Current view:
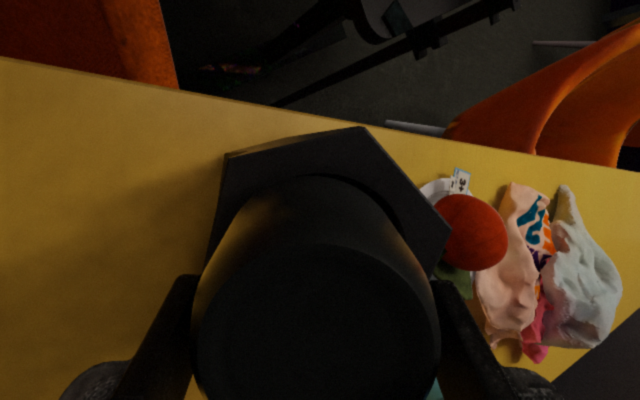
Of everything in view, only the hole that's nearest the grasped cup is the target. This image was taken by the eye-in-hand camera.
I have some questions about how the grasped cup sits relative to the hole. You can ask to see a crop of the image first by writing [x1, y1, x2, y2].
[190, 30, 560, 400]
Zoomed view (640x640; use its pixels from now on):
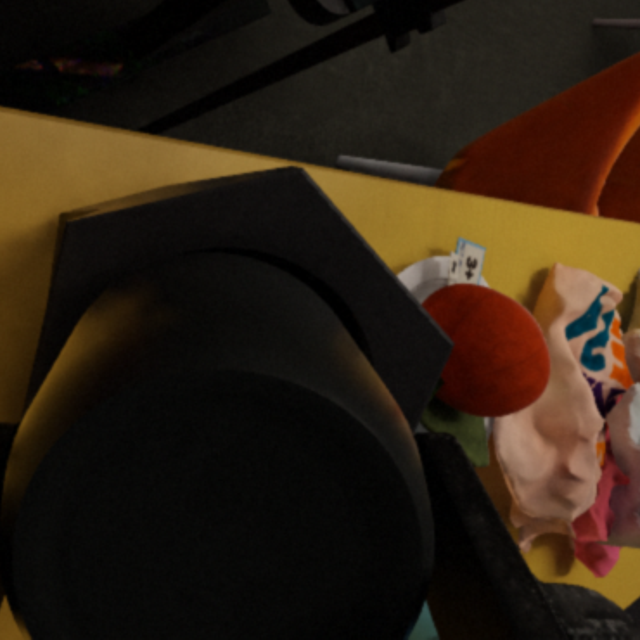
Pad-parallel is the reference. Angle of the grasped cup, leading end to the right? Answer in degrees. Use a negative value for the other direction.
0
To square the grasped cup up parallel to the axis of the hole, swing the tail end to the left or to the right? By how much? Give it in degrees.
3° left
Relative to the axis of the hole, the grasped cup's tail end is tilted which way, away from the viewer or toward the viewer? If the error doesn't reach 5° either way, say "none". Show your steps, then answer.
Leading end at (211, 401)
50 mm back along its center line: (213, 493)
If it were straight, that would be at (192, 532)
The difference has a component of 38.9 px toward the viewer
At about 4.99 px/mm, that's 38.9 / 4.99 = 7.8 mm
Its tail end leans asin(7.8 / 50) = 9° that way, so its leading end points away from the viewer
Answer: toward
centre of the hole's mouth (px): (228, 387)
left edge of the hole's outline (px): (83, 371)
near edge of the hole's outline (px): (244, 244)
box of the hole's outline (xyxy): [84, 247, 374, 509]
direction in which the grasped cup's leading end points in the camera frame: [-0.03, -0.11, 0.99]
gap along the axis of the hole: 8.8 mm
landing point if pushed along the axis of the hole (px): (213, 387)
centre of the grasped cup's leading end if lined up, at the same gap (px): (226, 402)
